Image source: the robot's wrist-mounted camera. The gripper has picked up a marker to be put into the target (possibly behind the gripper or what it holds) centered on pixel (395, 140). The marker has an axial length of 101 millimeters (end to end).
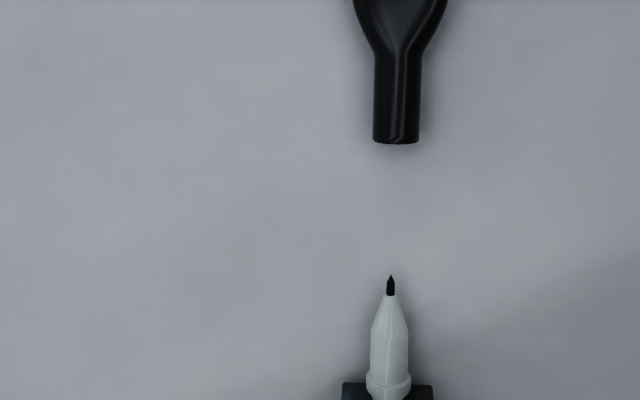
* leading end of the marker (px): [390, 273]
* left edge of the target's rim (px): [375, 140]
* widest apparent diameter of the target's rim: 41 px
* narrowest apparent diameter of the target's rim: 6 px
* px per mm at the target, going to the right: 4.7
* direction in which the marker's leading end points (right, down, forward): [-0.01, -0.97, -0.24]
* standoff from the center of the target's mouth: 30.4 mm
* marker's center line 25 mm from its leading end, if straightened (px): [388, 373]
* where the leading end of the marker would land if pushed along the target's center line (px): [394, 140]
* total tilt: 0°
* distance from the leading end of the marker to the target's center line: 0.2 mm
